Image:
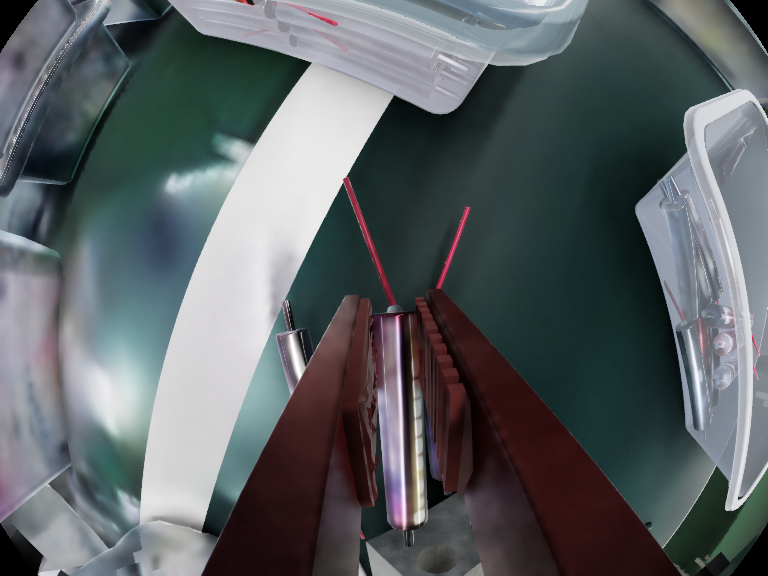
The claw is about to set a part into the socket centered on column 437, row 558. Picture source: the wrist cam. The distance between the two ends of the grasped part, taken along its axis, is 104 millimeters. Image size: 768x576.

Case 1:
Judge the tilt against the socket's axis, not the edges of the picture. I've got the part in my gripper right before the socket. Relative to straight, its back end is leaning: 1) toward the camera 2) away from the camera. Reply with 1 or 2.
2
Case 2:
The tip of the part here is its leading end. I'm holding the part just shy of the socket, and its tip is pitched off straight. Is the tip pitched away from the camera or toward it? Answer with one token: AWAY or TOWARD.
TOWARD
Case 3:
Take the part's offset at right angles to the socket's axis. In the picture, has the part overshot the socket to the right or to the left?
It has overshot to the left.
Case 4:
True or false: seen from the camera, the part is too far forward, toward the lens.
False
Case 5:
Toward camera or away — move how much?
2.4 mm toward the camera.
